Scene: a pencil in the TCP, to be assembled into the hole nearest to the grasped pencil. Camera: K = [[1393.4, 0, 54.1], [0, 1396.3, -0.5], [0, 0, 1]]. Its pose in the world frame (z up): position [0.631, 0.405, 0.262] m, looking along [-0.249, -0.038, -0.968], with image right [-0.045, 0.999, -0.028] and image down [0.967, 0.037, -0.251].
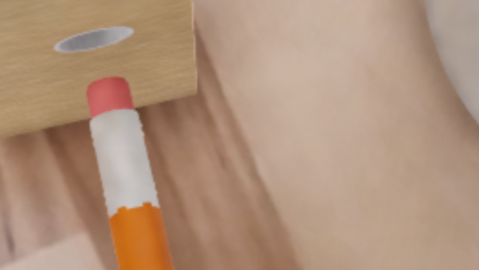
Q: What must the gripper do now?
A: Swing the pencil's back end 10° away from the camera, pivoting on its leading end. Then slide it straight in.

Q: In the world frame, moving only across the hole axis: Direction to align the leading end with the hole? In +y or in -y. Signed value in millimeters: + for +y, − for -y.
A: -0.3

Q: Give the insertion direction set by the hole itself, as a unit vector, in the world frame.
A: [-0.97, -0.25, 0.00]

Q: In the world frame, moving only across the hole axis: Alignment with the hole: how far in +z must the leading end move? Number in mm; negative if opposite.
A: -0.4

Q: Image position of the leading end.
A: (106, 82)

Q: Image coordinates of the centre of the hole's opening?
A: (93, 39)

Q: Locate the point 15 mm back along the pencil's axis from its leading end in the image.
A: (127, 183)

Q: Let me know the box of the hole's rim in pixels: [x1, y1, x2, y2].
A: [57, 28, 129, 50]

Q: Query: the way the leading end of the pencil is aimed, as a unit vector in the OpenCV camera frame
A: [-0.18, -0.89, 0.41]

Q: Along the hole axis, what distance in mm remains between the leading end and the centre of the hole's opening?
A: 6.5 mm

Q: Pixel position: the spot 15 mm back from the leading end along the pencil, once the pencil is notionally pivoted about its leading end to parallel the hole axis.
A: (129, 186)

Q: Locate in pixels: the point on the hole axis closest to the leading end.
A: (103, 83)

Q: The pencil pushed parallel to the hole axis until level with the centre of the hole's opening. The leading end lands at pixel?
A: (96, 38)
